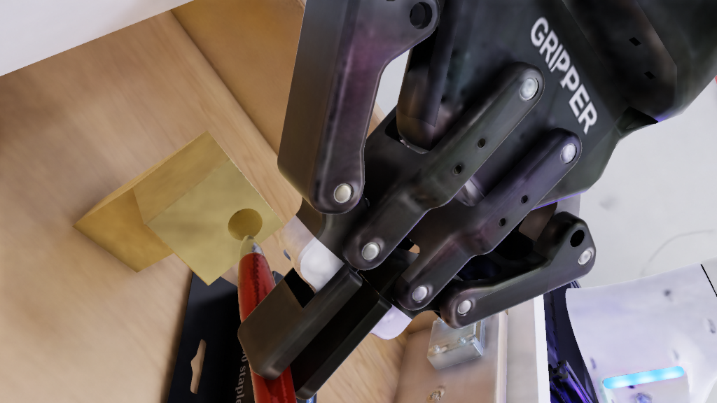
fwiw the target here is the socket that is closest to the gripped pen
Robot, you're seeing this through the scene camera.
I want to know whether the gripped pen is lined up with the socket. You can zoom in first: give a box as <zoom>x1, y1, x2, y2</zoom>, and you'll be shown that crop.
<zoom>170, 160, 320, 310</zoom>
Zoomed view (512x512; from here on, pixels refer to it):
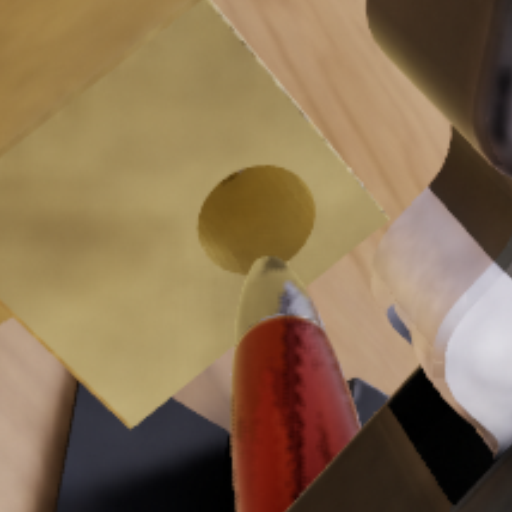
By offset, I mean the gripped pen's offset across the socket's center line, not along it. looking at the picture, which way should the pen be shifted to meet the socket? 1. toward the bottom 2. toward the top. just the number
2
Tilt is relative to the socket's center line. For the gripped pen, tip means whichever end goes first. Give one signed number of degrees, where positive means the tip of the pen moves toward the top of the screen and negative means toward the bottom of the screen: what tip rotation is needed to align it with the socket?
-8
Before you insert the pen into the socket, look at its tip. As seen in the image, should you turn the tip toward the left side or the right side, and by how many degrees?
The left side, 11 degrees
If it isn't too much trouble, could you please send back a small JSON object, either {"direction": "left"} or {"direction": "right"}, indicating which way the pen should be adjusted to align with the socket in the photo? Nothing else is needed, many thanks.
{"direction": "right"}
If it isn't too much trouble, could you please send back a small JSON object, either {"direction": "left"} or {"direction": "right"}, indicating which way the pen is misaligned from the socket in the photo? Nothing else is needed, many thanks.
{"direction": "left"}
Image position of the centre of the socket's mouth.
(257, 220)
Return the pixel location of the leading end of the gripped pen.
(268, 268)
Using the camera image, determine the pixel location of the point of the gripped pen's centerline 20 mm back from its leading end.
(287, 382)
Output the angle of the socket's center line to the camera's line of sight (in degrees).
29
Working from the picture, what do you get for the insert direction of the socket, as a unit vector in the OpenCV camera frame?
[-0.44, -0.38, 0.82]
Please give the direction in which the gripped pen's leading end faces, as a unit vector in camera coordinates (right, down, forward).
[-0.26, -0.53, 0.81]
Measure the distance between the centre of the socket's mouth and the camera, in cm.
22.4 cm
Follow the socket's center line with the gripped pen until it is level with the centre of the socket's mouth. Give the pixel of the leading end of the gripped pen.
(246, 234)
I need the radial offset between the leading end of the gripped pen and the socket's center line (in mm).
2.0
